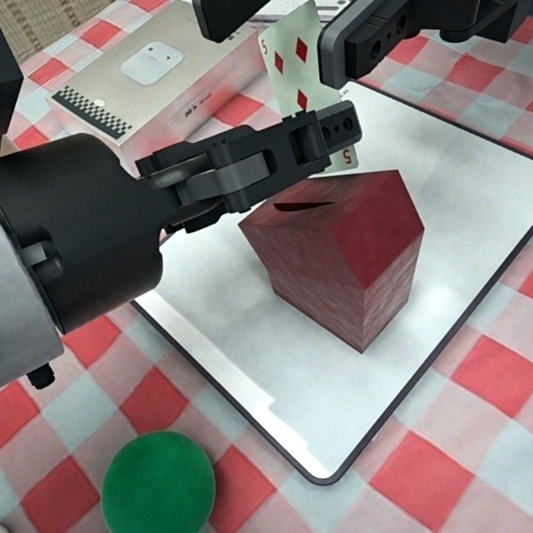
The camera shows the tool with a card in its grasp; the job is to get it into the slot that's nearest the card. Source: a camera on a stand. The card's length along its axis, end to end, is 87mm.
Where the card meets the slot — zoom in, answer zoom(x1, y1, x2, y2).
zoom(160, 0, 420, 260)
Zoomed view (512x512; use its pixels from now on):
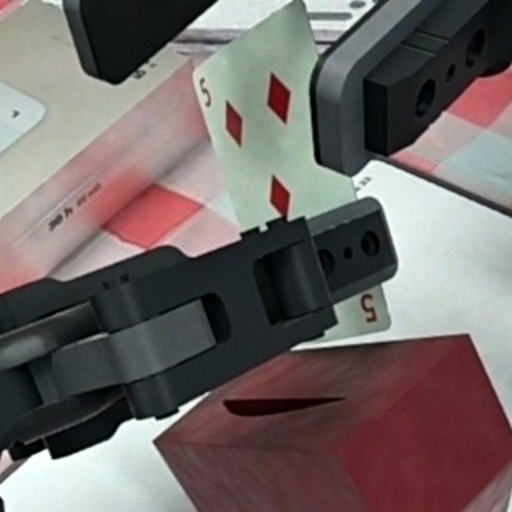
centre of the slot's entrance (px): (268, 407)
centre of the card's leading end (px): (326, 341)
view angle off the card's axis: 83°
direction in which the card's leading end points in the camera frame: [0.32, 0.91, 0.27]
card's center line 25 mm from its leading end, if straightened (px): (287, 268)
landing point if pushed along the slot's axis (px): (332, 352)
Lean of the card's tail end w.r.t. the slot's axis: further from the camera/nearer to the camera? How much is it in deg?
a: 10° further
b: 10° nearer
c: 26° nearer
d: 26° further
a
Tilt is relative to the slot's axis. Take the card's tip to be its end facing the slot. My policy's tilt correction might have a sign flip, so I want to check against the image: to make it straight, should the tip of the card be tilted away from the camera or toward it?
The tip should be tilted away from the camera.
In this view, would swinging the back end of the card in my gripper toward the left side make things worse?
No
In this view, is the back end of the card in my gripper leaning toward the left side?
No
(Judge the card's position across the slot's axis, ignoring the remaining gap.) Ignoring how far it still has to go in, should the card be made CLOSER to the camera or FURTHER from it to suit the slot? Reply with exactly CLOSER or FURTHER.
CLOSER
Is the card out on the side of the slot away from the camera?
Yes
